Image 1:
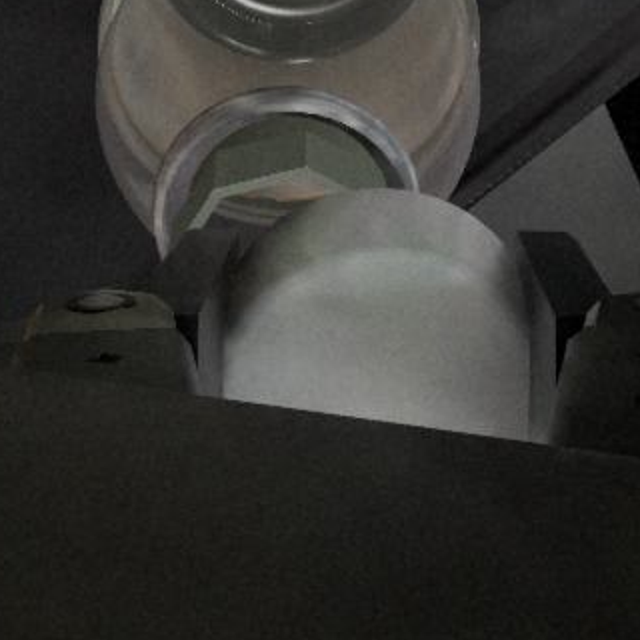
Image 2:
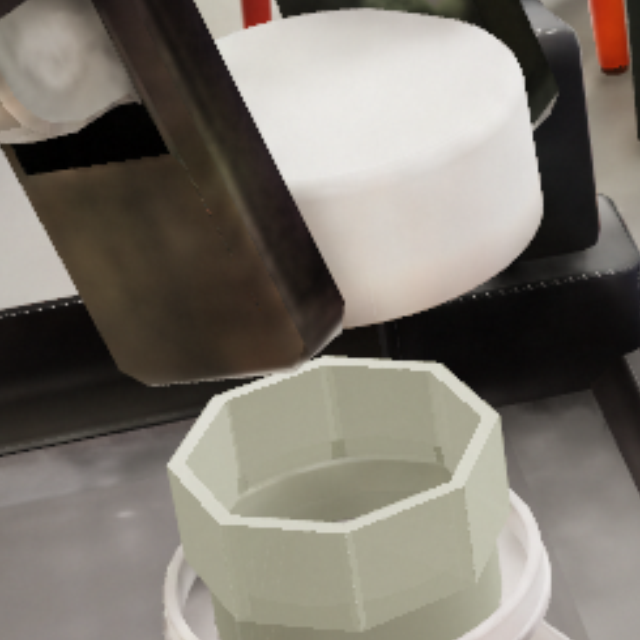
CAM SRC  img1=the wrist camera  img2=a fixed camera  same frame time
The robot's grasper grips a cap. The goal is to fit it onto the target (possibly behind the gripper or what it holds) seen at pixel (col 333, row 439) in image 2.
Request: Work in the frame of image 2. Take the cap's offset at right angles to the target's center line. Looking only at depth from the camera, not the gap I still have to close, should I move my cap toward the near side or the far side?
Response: Toward the near side.
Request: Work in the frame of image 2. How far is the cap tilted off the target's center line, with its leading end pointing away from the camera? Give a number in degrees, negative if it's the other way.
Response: +1
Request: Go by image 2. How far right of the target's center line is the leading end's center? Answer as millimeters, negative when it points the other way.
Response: +4.1
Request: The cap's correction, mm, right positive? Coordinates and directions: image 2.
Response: -4.1 mm
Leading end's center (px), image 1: x=376, y=327
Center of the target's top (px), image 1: x=288, y=275
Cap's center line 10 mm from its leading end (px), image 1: x=378, y=381
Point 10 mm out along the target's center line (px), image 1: x=286, y=321
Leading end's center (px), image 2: x=347, y=228
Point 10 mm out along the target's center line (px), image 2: x=317, y=341
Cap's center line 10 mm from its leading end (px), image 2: x=331, y=128
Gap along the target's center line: 15.4 mm
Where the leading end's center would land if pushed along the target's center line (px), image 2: x=370, y=376
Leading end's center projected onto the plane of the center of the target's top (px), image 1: x=371, y=255
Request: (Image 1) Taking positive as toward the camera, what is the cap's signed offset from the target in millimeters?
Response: +2.2 mm
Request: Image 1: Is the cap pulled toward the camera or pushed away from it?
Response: pulled
